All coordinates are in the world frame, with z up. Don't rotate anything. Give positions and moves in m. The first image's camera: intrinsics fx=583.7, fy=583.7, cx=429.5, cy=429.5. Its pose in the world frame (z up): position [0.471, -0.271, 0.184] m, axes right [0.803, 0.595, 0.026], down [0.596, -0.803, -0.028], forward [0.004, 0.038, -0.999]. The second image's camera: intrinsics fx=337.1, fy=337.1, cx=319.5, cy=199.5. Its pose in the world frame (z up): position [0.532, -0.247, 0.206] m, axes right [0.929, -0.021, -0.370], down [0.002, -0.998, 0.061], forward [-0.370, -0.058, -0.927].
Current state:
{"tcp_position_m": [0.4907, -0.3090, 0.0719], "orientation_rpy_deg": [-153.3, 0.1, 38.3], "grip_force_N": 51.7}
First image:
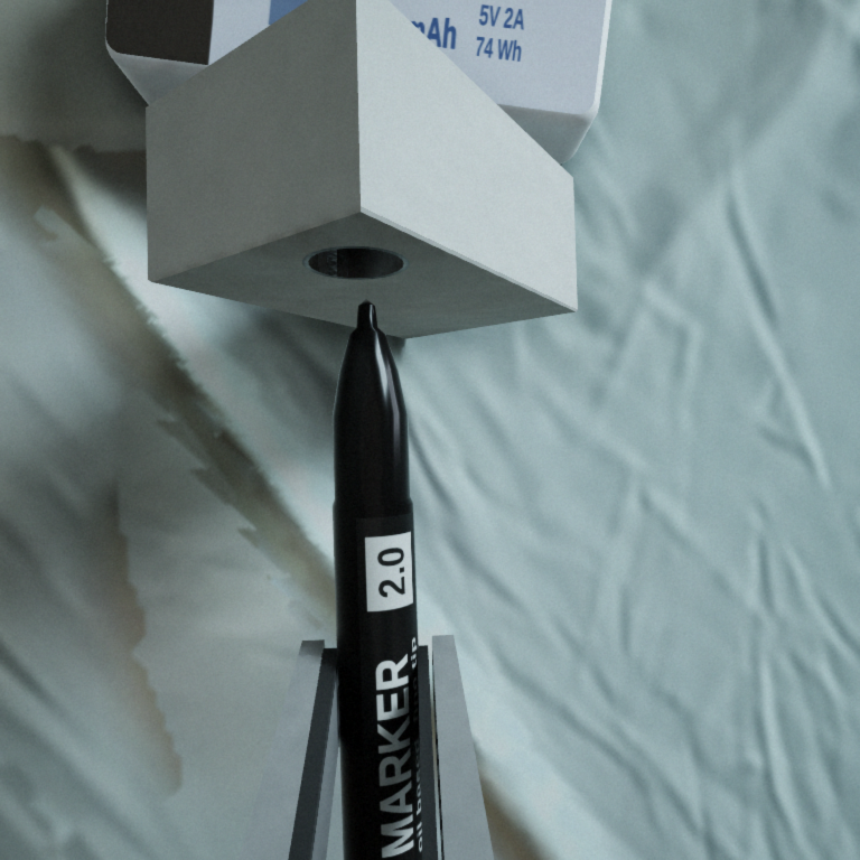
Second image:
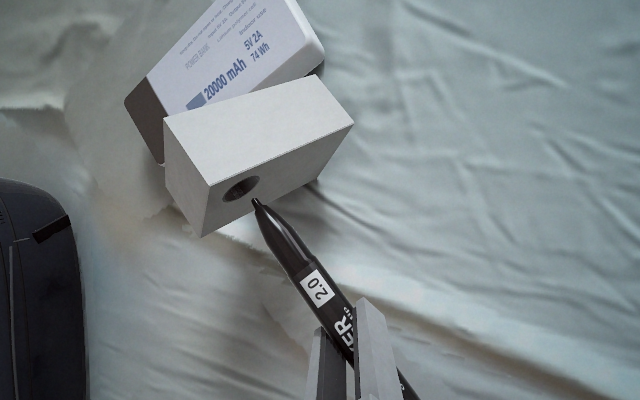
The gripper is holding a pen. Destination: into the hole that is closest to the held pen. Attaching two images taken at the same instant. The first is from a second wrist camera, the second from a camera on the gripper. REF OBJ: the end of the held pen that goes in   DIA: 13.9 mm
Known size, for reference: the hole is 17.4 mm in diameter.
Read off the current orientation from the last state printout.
[-153.3, 0.1, 38.3]
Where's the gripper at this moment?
[0.4907, -0.3090, 0.0719]
